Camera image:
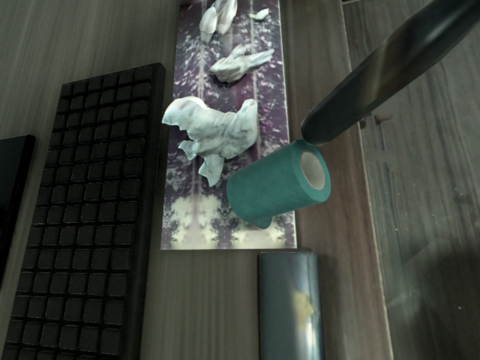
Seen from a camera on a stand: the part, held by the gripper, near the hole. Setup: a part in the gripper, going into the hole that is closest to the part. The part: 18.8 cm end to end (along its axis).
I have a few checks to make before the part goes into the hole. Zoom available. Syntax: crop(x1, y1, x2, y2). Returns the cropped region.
crop(210, 40, 430, 260)
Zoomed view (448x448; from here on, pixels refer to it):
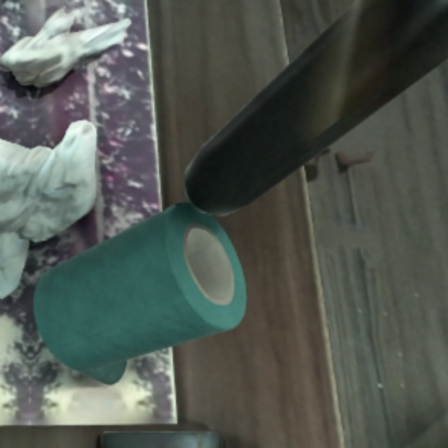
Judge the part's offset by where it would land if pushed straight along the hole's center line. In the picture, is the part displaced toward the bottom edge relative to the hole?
No
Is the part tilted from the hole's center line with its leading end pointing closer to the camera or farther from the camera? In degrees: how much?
farther, 11°
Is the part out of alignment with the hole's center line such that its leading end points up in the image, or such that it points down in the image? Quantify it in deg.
down, 11°
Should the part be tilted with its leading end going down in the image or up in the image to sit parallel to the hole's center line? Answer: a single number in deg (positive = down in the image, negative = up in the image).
-11
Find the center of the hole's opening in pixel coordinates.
[209, 263]
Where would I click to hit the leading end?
[196, 199]
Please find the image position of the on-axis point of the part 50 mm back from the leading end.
[365, 58]
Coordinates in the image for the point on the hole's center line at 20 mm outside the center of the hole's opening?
[280, 235]
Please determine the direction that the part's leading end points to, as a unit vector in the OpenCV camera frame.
[-0.46, 0.43, 0.78]
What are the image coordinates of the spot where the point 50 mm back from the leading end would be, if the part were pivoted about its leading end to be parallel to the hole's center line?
[402, 96]
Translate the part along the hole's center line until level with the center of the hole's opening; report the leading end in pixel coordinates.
[188, 203]
